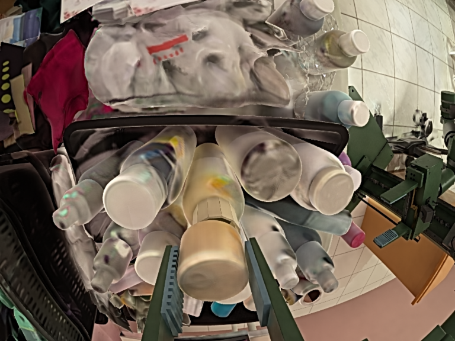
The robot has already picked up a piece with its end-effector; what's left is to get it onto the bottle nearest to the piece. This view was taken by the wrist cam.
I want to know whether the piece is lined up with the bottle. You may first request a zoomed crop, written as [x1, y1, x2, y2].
[150, 190, 250, 290]
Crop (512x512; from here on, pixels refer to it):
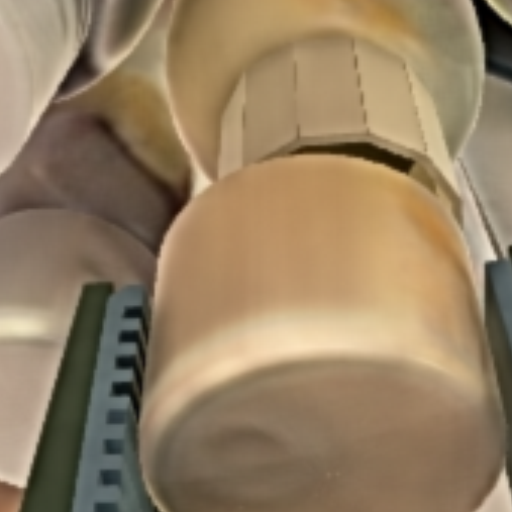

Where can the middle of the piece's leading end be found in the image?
(314, 281)

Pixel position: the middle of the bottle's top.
(340, 238)

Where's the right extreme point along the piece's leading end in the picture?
(470, 266)

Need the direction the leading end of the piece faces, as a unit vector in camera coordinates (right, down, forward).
[-0.11, -0.32, 0.94]

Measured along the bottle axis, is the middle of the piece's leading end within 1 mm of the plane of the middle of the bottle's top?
no

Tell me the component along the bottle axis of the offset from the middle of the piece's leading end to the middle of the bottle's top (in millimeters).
9.4 mm

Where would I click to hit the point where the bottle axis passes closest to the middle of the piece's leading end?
(345, 281)

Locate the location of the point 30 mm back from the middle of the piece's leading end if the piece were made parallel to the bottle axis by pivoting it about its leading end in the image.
(328, 456)

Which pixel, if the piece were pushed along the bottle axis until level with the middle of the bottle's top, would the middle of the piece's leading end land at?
(311, 238)

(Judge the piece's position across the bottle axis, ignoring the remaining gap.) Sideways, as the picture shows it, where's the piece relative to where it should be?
Too far left

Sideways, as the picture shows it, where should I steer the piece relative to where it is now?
Further right

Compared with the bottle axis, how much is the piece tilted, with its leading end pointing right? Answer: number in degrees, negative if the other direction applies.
0.0
